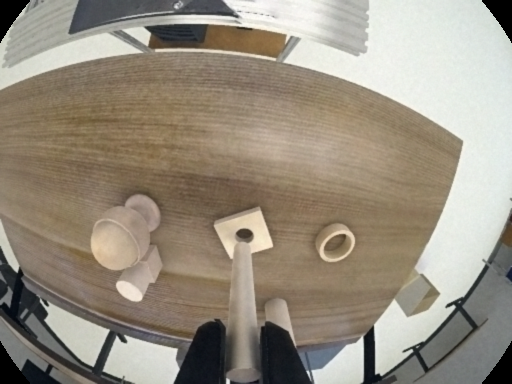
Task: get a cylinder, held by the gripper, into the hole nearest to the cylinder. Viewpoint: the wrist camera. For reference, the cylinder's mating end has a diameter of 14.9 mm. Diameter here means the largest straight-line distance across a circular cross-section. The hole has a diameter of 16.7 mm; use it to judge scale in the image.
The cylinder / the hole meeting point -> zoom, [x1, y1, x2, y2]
[180, 200, 280, 300]
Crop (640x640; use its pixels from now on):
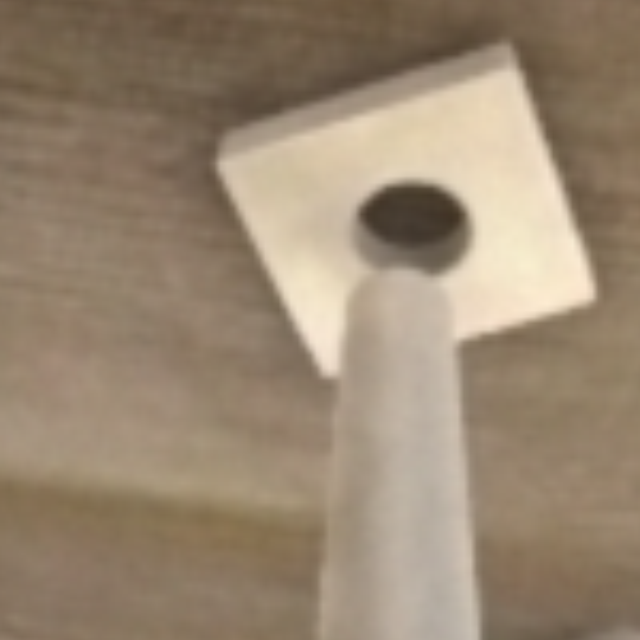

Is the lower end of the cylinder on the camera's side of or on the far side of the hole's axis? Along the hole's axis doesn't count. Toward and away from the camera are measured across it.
far side

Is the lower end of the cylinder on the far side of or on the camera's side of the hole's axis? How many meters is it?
far side, 0.002 m

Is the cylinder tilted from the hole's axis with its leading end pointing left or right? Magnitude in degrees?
left, 1°

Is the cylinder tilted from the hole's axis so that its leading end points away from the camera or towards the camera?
away

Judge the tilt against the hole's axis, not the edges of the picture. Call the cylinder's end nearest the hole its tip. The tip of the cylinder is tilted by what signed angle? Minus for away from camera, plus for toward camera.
-10°

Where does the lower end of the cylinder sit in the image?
[398, 315]

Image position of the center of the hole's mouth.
[412, 233]

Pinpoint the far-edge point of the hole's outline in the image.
[412, 281]

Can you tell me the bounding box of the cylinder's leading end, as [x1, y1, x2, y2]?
[344, 266, 452, 361]

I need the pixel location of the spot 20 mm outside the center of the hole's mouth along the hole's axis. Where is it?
[413, 314]

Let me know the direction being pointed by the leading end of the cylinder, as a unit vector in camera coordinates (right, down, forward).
[-0.07, -0.19, 0.98]

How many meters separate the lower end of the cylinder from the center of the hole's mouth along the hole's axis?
0.017 m

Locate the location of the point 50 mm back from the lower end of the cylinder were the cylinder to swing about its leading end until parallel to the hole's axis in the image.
[399, 590]

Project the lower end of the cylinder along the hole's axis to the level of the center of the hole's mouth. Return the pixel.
[398, 244]
